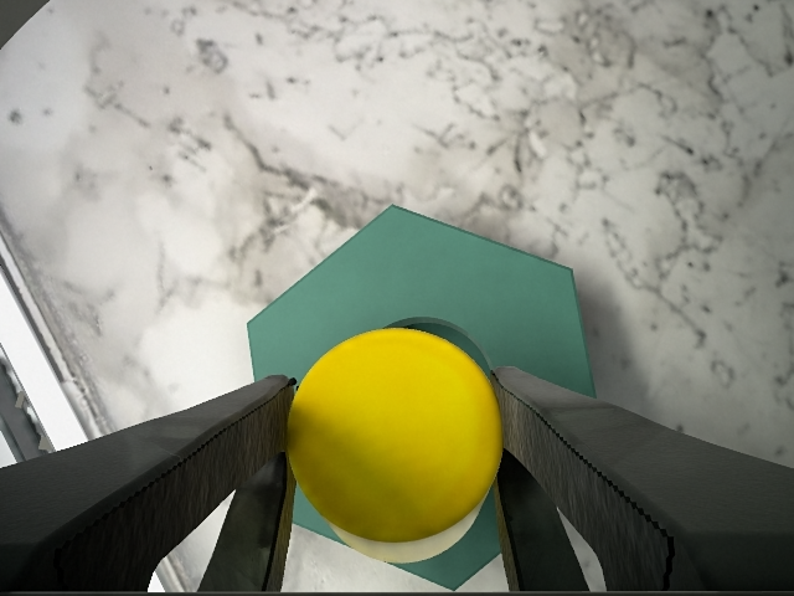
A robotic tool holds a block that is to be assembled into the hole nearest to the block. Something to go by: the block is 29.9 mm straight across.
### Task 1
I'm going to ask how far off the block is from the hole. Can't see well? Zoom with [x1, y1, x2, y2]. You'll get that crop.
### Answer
[170, 106, 660, 596]
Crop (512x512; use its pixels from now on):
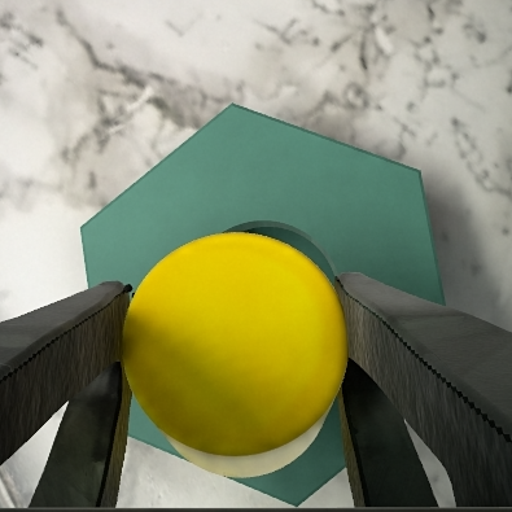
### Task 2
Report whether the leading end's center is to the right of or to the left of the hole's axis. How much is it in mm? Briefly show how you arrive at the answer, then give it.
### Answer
Leading end at (241, 383), hole at (263, 298)
Gap along the axis ≈ 22.7 mm
Pushed straight in, it lands at (250, 367)
Its miss has a component of 13.3 px to the left
Scale that way ≈ 5.01 px/mm
Offset = 13.3 / 5.01 = 2.7 mm
=> left, 2.7 mm
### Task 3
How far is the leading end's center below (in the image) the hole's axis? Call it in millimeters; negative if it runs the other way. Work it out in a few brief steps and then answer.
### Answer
Leading end at (241, 383), hole at (263, 298)
Gap along the axis ≈ 22.7 mm
Pushed straight in, it lands at (250, 367)
Its miss has a component of 68.7 px toward the bottom of the picture
Scale that way ≈ 5.08 px/mm
Offset = 68.7 / 5.08 = 13.5 mm
=> 13.5
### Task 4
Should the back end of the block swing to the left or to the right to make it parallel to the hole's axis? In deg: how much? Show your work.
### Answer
Leading end at (241, 383)
30 mm back along its center line: (235, 336)
If it were straight, that would be at (222, 417)
The difference has a component of 11.3 px to the right
At about 7.68 px/mm, that's 11.3 / 7.68 = 1.5 mm
Its back end leans asin(1.5 / 30) = 3° that way, so its leading end points to the left
=> left, 3°
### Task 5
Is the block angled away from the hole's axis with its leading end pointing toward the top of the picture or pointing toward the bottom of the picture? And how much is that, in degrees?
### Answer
down, 20°
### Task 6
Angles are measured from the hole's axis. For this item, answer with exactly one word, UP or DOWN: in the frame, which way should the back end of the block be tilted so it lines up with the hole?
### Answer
DOWN
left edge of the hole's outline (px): (185, 298)
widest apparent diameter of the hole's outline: 158 px
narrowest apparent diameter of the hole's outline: 156 px
